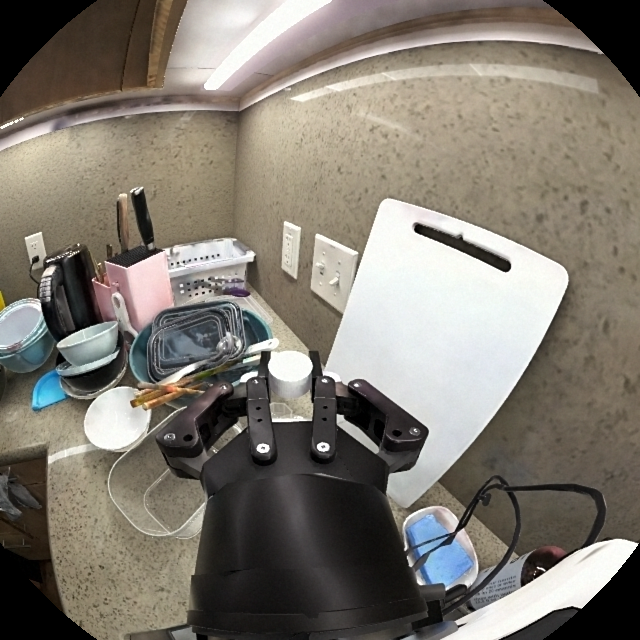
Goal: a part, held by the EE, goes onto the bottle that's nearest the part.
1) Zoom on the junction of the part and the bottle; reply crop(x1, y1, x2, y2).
crop(240, 330, 340, 430)
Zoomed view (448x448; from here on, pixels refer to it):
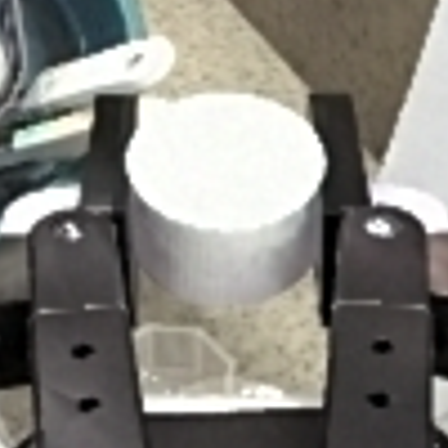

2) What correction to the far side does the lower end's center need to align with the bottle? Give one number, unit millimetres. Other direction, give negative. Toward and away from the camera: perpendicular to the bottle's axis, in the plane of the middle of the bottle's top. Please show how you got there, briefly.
Lower end at (225, 233), bottle at (167, 375)
Gap along the axis ≈ 34.6 mm
Pushed straight on, it lands at (220, 366)
Its miss has a component of 10.2 px to the far side
Scale that way ≈ 4.4 px/mm
Offset = 10.2 / 4.4 = 2.3 mm
=> -2.3
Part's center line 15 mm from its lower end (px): (225, 165)
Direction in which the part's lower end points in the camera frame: [-0.07, 0.83, 0.56]
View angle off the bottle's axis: 37°
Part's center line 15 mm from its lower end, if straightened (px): (228, 164)
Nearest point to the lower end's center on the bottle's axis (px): (166, 242)
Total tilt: 2°
